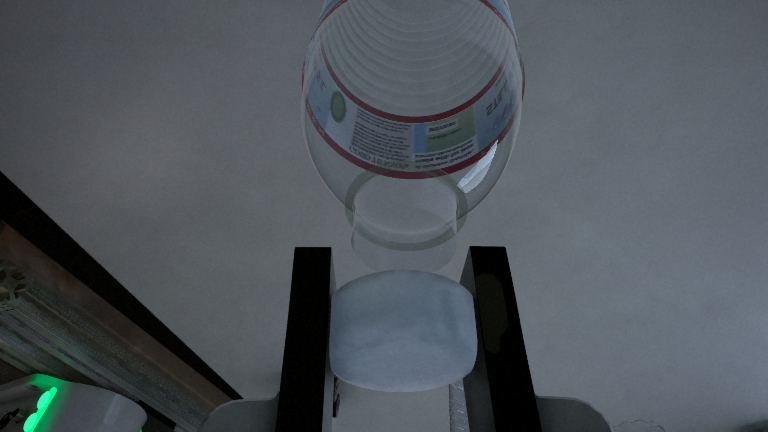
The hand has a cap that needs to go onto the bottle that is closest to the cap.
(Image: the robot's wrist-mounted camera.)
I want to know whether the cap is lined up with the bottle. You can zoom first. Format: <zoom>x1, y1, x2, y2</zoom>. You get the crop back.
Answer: <zoom>320, 190, 560, 430</zoom>
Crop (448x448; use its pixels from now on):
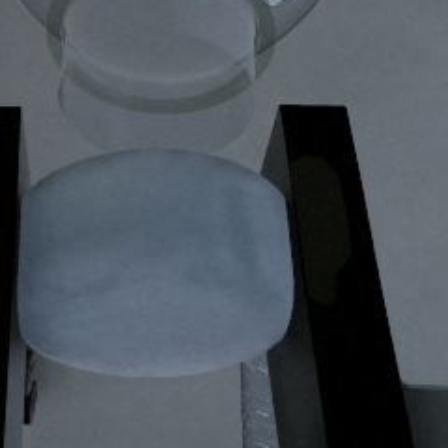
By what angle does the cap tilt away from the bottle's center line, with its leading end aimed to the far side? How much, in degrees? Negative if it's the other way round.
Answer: -5
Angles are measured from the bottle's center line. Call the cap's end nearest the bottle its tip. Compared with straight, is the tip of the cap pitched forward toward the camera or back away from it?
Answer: The tip is pitched forward toward the camera.
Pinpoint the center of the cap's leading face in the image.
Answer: [150, 222]
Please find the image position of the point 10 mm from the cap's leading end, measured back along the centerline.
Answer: [153, 314]
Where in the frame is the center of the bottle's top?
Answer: [156, 101]
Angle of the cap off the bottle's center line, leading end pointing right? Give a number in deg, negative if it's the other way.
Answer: -4
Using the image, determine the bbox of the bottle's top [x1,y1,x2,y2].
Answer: [57, 30, 255, 162]
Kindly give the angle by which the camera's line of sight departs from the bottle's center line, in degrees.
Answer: 48°
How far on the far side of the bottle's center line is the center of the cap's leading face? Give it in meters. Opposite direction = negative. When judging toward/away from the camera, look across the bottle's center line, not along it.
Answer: +0.0020
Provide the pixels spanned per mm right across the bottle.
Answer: 8.9
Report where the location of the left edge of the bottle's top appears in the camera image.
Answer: [56, 96]
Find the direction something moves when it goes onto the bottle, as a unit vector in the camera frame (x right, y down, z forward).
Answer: [0.07, -0.71, 0.70]
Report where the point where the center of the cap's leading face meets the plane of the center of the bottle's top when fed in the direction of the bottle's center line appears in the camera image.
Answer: [156, 113]
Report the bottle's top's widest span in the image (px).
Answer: 199 px
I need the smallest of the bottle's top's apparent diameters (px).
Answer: 131 px
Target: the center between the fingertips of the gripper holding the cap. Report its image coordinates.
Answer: [147, 163]
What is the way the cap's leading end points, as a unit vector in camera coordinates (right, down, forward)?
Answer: [-0.01, -0.77, 0.64]
